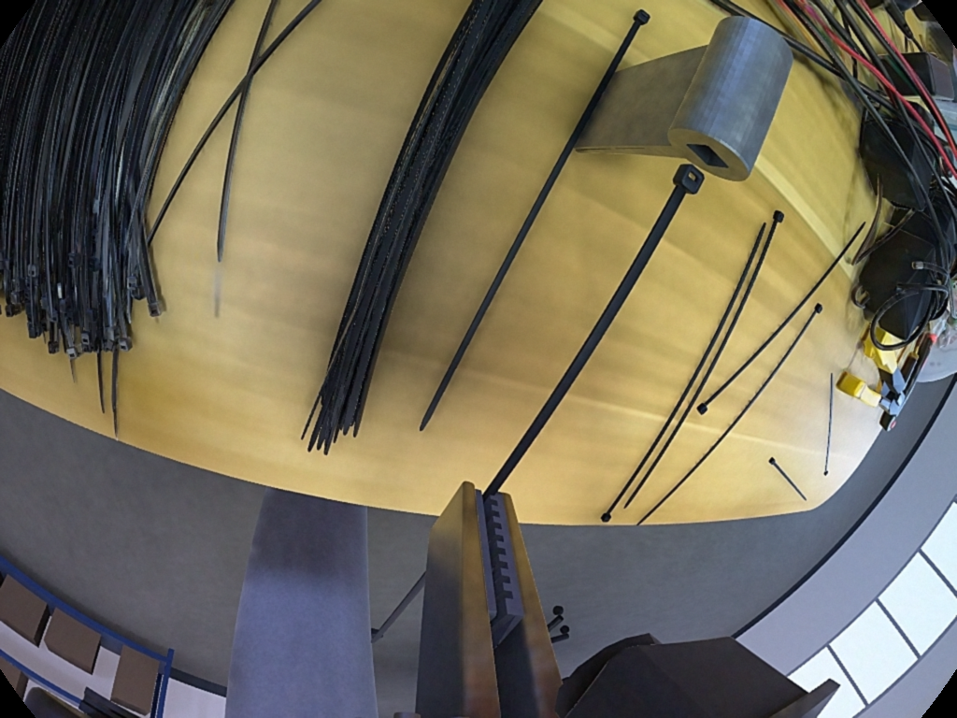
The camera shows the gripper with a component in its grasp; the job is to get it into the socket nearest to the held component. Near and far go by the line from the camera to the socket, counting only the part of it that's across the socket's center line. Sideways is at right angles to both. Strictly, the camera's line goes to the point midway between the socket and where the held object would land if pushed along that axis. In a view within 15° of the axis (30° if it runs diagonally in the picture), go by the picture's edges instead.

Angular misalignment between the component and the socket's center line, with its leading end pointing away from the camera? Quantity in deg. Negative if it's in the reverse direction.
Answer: 0
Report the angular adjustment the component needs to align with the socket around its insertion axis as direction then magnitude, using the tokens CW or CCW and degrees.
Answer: CW 7
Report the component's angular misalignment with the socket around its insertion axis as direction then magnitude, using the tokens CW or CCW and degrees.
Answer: CCW 7
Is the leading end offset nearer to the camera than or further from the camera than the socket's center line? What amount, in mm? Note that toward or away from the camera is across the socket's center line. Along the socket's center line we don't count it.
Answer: nearer, 3.9 mm
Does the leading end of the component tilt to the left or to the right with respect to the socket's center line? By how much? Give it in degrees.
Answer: right, 2°
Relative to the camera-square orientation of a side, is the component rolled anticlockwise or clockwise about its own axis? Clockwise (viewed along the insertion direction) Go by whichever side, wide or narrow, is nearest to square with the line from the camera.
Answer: clockwise
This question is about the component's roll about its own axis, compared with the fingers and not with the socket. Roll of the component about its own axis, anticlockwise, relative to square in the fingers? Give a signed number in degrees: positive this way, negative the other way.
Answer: -1
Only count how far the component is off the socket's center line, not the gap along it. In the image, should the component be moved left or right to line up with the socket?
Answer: Right
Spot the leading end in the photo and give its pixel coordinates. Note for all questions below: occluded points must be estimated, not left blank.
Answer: [693, 168]
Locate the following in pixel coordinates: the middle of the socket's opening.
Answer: [707, 155]
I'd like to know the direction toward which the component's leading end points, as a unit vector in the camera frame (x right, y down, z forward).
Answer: [0.46, -0.82, -0.34]
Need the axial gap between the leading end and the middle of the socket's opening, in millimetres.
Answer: 6.1 mm
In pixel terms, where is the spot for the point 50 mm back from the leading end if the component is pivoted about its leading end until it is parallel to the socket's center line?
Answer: [585, 367]
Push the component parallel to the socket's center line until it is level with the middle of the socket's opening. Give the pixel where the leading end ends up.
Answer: [704, 146]
